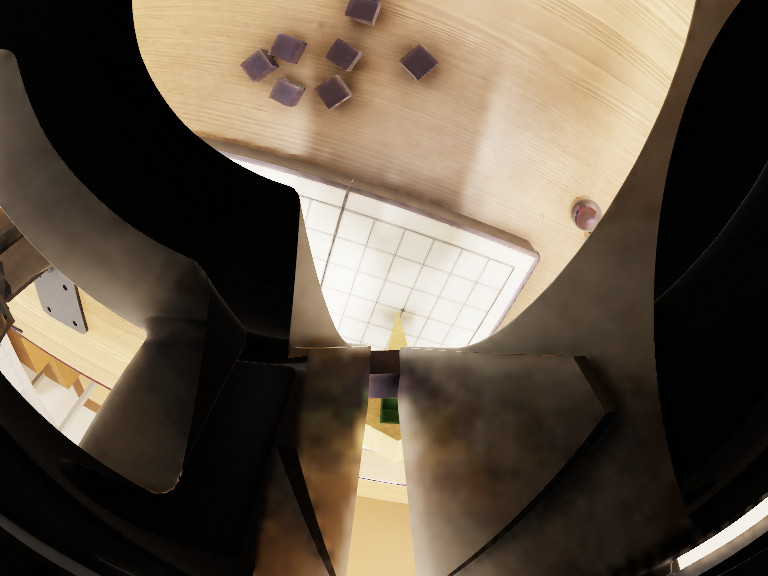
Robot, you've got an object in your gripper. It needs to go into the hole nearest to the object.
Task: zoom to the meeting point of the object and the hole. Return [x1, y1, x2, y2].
[290, 330, 420, 460]
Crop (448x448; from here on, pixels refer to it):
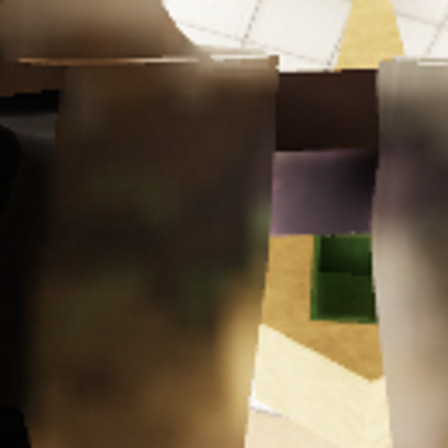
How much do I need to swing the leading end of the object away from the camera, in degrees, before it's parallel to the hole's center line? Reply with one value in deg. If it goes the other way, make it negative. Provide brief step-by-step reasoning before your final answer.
Leading end at (318, 194)
10 mm back along its center line: (324, 118)
If it were straight, that would be at (323, 119)
The difference has a component of 1.7 px away from the camera
At about 7.99 px/mm, that's 1.7 / 7.99 = 0.2 mm
Its tail end leans asin(0.2 / 10) = 1° that way, so its leading end points toward the camera
Answer: 1
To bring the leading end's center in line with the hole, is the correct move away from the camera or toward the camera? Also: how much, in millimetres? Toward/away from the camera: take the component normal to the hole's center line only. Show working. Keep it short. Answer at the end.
Leading end at (318, 194), hole at (372, 277)
Gap along the axis ≈ 17.0 mm
Pushed straight in, it lands at (310, 300)
Its miss has a component of 29.1 px toward the camera
Scale that way ≈ 7.49 px/mm
Offset = 29.1 / 7.49 = 3.9 mm
Answer: away, 3.9 mm
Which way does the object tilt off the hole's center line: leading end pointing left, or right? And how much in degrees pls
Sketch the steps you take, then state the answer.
Leading end at (318, 194)
10 mm back along its center line: (324, 118)
If it were straight, that would be at (323, 119)
The difference has a component of 0.8 px right
At about 11.38 px/mm, that's 0.8 / 11.38 = 0.1 mm
Its tail end leans asin(0.1 / 10) = 1° that way, so its leading end points left
Answer: left, 1°
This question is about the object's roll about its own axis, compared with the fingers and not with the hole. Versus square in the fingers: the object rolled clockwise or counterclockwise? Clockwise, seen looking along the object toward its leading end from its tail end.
counterclockwise
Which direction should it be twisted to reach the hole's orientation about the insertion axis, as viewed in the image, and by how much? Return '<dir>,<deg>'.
clockwise,7
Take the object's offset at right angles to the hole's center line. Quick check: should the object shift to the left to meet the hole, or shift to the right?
It should shift to the right.
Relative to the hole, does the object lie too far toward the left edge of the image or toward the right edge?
It lies too far toward the left edge.
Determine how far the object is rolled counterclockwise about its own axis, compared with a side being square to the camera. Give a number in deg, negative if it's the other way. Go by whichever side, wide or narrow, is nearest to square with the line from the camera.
9
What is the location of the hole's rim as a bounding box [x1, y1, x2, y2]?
[316, 234, 428, 321]
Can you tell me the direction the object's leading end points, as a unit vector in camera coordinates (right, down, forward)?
[-0.06, 0.85, 0.52]
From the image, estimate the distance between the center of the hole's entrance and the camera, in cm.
12.8 cm
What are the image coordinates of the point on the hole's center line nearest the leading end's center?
(386, 170)
